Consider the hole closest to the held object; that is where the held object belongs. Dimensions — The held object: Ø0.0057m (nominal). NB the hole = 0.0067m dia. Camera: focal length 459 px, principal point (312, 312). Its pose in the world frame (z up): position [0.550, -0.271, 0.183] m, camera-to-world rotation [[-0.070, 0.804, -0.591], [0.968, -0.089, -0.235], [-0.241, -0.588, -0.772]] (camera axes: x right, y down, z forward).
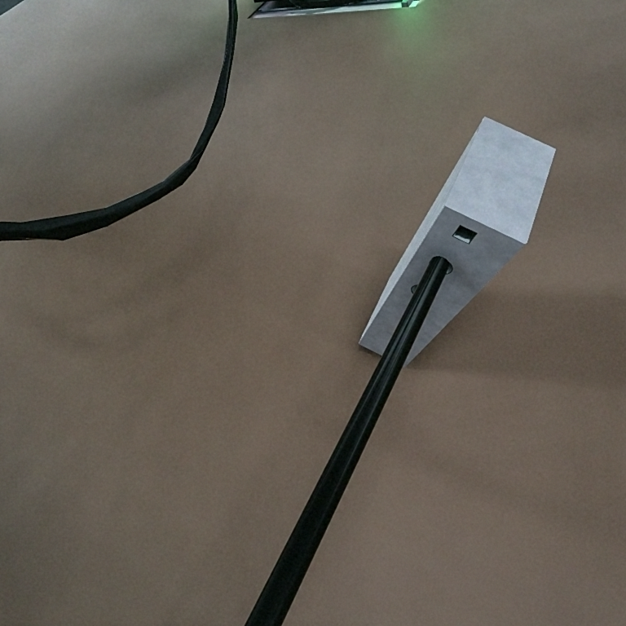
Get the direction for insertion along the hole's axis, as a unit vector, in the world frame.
[-0.93, 0.38, 0.00]
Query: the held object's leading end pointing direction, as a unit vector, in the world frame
[-0.92, 0.37, -0.15]
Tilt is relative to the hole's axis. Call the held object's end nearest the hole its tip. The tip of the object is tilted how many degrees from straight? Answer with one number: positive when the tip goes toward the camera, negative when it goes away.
-8.2°
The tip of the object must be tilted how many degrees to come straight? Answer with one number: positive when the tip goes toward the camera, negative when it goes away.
+8.2°
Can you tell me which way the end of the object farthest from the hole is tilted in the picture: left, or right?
Left
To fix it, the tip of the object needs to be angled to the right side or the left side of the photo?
It needs to be angled to the left side.
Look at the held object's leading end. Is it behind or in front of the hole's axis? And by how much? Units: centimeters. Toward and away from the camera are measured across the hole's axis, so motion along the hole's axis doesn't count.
In front, 0.3 cm
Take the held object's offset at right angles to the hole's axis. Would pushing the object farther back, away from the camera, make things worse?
No
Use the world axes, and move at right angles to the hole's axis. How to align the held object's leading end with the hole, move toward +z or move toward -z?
-z
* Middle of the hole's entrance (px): (440, 266)
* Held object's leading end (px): (439, 263)
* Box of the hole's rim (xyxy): [429, 258, 451, 273]
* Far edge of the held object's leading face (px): (437, 270)
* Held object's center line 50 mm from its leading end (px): (375, 394)
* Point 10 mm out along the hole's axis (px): (430, 290)
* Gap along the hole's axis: 0.2 cm
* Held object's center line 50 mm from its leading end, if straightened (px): (378, 409)
